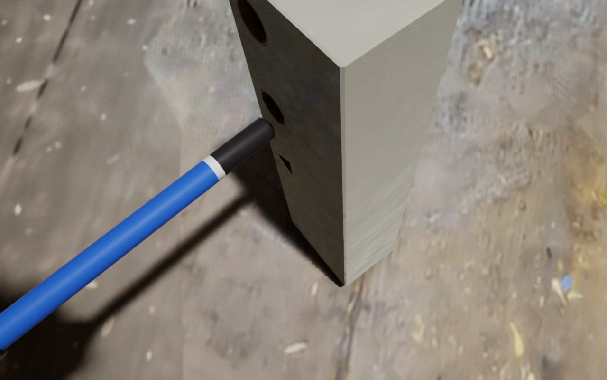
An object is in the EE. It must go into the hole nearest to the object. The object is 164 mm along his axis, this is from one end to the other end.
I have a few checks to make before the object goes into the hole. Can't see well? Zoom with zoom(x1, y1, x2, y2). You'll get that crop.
zoom(180, 30, 330, 180)
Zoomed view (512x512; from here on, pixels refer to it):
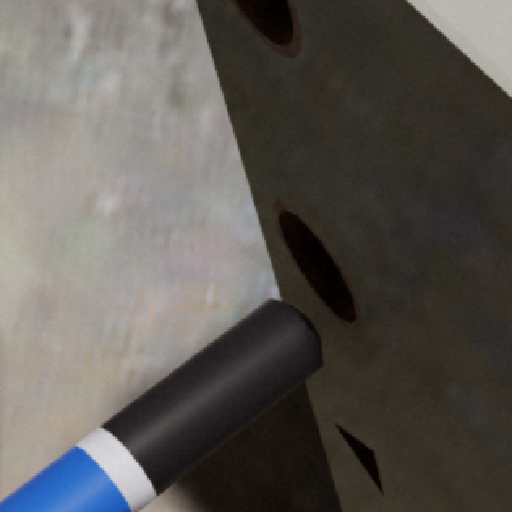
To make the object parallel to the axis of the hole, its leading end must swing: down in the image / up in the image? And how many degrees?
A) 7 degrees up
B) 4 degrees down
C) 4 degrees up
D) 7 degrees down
B
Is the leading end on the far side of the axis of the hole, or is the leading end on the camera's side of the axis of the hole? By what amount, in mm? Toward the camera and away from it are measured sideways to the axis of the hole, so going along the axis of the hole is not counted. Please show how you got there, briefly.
Leading end at x=307, y=324, hole at x=317, y=267
Gap along the axis ≈ 2.8 mm
Pushed straight in, it lands at x=333, y=307
Its miss has a component of 8.4 px away from the camera
Scale that way ≈ 2.87 px/mm
Offset = 8.4 / 2.87 = 2.9 mm
Answer: far side, 2.9 mm
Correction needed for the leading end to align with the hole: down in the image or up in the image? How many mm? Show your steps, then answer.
Leading end at x=307, y=324, hole at x=317, y=267
Gap along the axis ≈ 2.8 mm
Pushed straight in, it lands at x=333, y=307
Its miss has a component of 42.4 px down in the image
Scale that way ≈ 11.83 px/mm
Offset = 42.4 / 11.83 = 3.6 mm
Answer: up, 3.6 mm
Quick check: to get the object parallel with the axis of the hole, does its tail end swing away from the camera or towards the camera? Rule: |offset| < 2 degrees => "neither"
away
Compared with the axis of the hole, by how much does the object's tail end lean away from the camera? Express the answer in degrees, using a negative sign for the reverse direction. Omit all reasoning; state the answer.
-7
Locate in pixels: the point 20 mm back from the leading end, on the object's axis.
x=126, y=463
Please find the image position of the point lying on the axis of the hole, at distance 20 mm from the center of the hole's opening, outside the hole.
x=120, y=397
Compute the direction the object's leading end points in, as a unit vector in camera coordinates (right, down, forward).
[0.72, -0.62, 0.31]
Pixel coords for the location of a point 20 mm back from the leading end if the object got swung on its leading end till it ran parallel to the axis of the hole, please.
x=114, y=453
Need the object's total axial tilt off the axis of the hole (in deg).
8 degrees
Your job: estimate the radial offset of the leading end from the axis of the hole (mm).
4.6 mm
